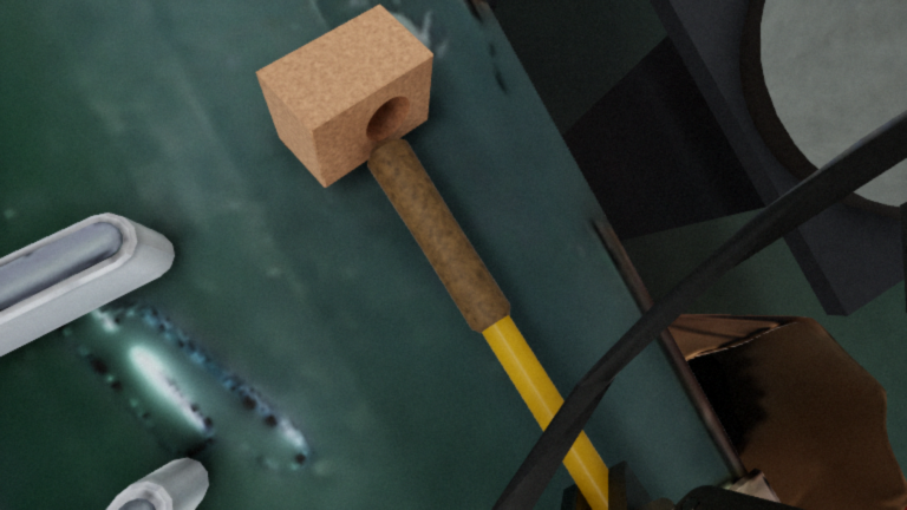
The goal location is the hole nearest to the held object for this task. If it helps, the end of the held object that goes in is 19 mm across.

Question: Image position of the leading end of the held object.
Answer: (384, 149)

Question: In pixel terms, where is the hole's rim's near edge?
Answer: (378, 108)

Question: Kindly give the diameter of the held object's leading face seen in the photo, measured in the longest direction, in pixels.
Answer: 41 px

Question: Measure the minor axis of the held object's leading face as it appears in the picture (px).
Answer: 18 px

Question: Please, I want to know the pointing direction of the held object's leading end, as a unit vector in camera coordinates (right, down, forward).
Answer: [-0.53, -0.82, 0.20]

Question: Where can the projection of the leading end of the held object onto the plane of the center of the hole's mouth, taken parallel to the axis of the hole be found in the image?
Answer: (378, 143)

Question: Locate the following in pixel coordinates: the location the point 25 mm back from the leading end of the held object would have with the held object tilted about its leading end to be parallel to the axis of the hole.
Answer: (424, 191)

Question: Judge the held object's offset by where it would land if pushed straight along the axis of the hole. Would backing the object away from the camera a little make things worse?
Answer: Yes

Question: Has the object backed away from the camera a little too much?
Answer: Yes

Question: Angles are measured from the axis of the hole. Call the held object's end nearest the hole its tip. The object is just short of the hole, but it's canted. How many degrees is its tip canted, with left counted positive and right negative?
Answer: -10.5°

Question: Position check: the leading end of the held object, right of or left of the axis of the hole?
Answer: Left

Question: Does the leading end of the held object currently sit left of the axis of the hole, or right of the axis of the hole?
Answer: Left

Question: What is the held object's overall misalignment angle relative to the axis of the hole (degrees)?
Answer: 10.5°
